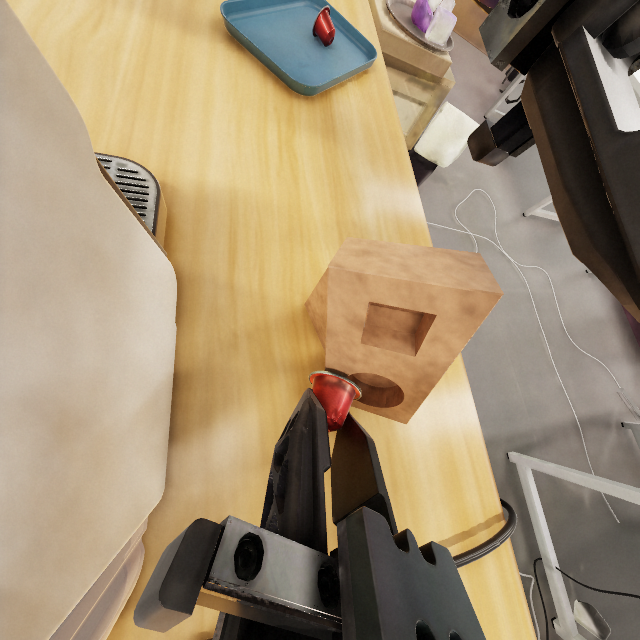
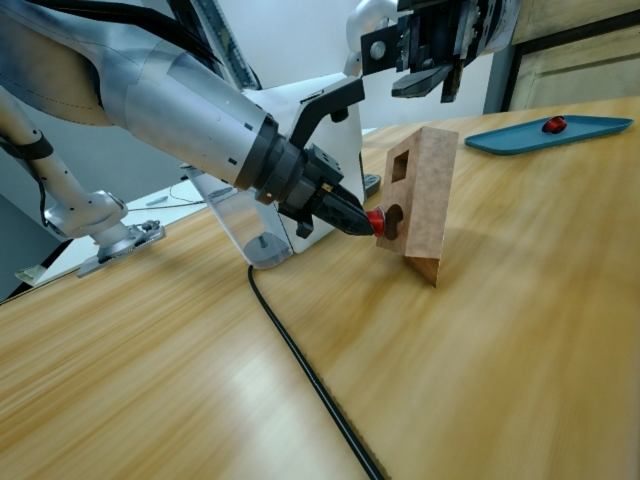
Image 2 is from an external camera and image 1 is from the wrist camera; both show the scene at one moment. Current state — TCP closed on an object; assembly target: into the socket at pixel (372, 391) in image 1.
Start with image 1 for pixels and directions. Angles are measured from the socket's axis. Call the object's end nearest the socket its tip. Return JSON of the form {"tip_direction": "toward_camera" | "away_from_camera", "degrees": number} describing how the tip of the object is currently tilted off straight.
{"tip_direction": "toward_camera", "degrees": 7}
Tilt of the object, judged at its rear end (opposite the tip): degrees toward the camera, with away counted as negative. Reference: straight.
-7°
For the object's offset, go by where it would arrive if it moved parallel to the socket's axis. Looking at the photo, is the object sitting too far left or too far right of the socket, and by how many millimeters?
Too far left, 24.5 mm
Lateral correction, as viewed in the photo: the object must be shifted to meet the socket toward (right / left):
Right
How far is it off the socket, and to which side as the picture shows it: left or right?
24.5 mm to the left
